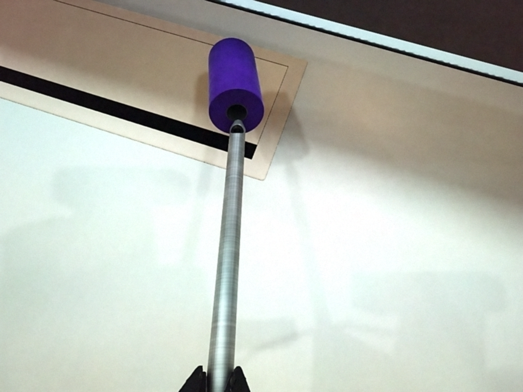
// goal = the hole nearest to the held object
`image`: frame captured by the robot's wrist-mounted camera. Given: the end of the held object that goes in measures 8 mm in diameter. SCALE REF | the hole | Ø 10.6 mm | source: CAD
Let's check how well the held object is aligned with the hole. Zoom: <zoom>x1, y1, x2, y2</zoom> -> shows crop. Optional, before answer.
<zoom>180, 60, 280, 160</zoom>
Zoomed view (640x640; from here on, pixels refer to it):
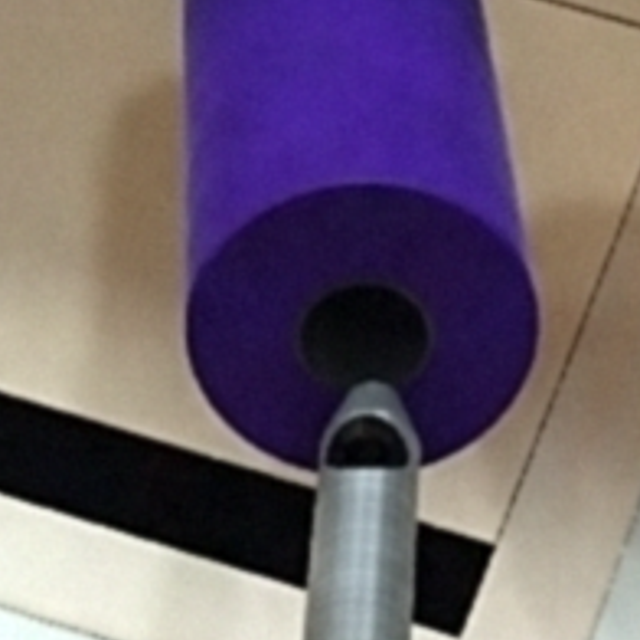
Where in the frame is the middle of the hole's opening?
(364, 339)
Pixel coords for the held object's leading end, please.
(373, 402)
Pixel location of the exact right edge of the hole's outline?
(427, 333)
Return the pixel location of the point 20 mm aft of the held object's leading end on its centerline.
(362, 566)
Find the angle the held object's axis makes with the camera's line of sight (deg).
38 degrees
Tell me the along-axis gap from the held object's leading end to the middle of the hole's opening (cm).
0.54 cm
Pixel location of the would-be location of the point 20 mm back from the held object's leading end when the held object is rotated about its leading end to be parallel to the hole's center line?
(389, 564)
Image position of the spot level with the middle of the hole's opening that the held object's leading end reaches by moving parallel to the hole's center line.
(369, 362)
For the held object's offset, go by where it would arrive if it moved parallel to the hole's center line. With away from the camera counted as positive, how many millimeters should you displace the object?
-2.3 mm
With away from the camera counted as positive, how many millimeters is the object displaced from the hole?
2.3 mm
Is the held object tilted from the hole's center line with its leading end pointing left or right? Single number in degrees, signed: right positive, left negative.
6
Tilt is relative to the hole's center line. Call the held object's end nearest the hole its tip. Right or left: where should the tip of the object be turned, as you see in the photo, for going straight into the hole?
left
